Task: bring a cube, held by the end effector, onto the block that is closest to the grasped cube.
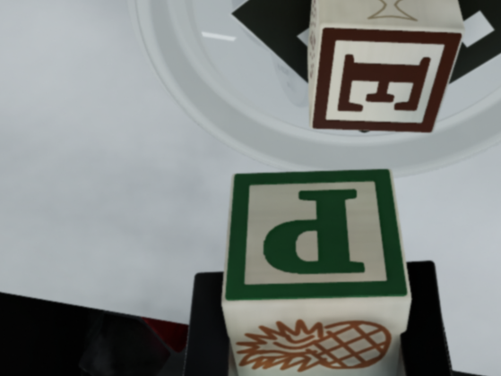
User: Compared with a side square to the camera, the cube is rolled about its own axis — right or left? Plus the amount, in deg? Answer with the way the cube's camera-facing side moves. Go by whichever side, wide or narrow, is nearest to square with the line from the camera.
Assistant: 0°
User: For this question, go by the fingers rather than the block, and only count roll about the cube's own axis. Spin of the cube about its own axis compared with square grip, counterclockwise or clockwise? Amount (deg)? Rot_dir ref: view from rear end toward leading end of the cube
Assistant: clockwise, 1°
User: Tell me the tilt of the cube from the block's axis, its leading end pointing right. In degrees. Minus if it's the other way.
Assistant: -1
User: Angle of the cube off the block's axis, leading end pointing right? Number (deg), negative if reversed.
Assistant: -1
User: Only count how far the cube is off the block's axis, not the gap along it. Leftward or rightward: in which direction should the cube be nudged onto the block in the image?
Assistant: Rightward
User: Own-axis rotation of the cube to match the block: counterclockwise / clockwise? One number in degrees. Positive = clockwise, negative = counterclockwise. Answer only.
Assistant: 5
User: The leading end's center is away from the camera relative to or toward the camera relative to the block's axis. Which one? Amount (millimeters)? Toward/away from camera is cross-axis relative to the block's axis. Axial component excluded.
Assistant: away, 6 mm
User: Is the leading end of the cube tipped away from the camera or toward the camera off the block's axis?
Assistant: away
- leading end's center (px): (312, 222)
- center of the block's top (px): (381, 85)
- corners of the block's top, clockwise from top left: (319, 25), (467, 30), (434, 135), (308, 131)
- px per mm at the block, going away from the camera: 3.5
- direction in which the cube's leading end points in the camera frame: [0.00, -0.75, 0.66]
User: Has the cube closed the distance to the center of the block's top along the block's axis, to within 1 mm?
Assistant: no
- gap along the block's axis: 31 mm
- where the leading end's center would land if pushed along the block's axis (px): (309, 112)
